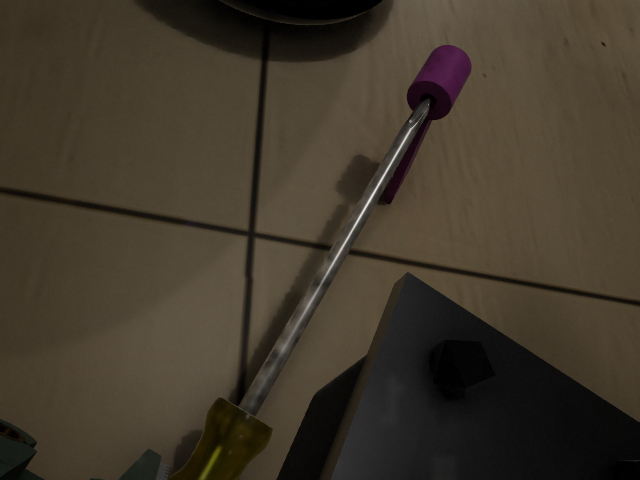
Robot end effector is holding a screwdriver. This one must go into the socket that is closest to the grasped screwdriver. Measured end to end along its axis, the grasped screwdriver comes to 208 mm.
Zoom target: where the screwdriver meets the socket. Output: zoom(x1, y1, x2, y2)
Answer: zoom(370, 50, 470, 150)
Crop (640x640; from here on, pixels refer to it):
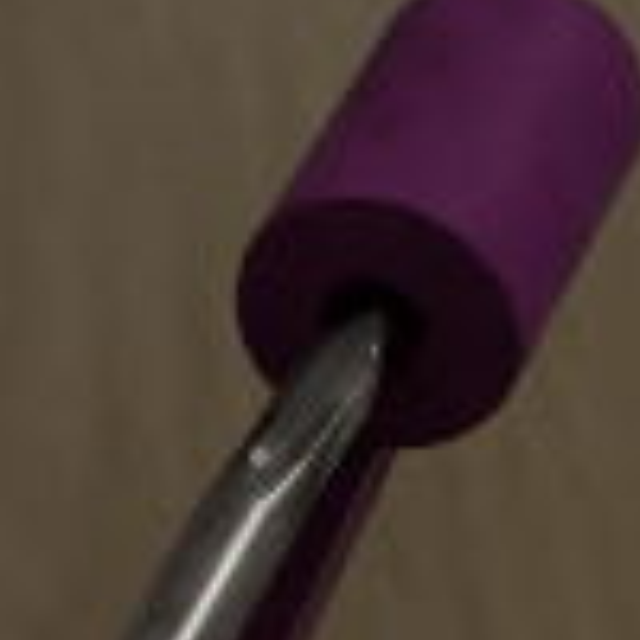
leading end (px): [376, 316]
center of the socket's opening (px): [374, 326]
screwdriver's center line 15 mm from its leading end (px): [260, 515]
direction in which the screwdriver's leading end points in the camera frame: [0.49, -0.81, 0.31]
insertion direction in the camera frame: [0.45, -0.71, 0.54]
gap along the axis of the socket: 1.1 mm
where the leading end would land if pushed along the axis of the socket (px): [383, 305]
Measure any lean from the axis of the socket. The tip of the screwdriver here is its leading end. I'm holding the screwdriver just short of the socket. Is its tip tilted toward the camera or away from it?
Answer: Toward the camera.
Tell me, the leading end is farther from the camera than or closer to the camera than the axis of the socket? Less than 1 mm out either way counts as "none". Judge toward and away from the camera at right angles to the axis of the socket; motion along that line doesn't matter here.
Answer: closer
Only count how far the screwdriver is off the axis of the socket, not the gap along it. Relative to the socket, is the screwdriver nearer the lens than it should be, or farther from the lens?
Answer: Nearer
